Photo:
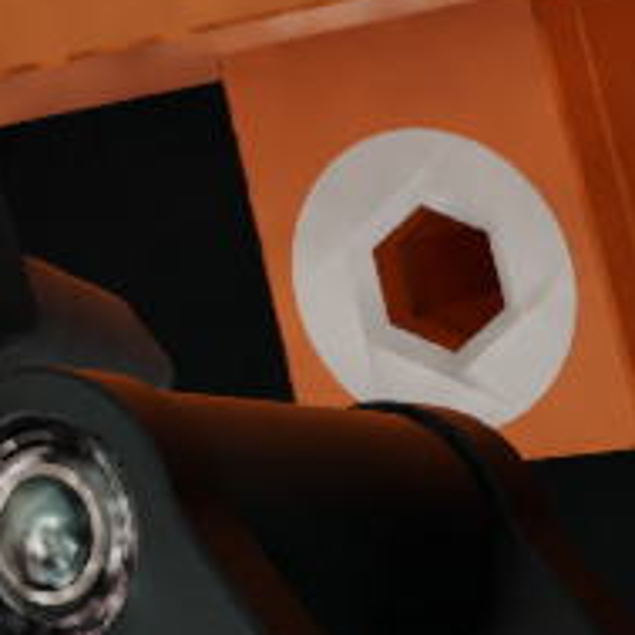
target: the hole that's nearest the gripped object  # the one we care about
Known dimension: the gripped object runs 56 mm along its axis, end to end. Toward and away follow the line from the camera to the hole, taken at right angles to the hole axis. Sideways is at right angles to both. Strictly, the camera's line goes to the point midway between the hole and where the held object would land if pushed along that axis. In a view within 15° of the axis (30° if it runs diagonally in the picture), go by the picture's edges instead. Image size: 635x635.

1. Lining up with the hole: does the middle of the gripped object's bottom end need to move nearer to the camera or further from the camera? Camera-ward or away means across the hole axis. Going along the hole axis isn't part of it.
further
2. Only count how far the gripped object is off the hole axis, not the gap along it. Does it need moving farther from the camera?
Yes.
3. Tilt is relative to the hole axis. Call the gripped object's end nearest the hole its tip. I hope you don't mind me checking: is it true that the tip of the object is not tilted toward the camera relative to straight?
No
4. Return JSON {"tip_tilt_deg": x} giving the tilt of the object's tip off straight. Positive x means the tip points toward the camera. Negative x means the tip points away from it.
{"tip_tilt_deg": 3}
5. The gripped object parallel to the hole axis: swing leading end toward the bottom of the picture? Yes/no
no
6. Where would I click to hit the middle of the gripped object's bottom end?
[154, 381]
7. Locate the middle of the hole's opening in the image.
[429, 281]
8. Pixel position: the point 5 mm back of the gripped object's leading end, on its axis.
[76, 346]
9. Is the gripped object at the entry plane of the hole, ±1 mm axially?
no
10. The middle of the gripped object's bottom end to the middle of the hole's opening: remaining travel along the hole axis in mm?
30.6 mm
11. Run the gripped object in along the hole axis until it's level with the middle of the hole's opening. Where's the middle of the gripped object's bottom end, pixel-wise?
[465, 290]
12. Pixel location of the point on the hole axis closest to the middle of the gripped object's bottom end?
[115, 369]
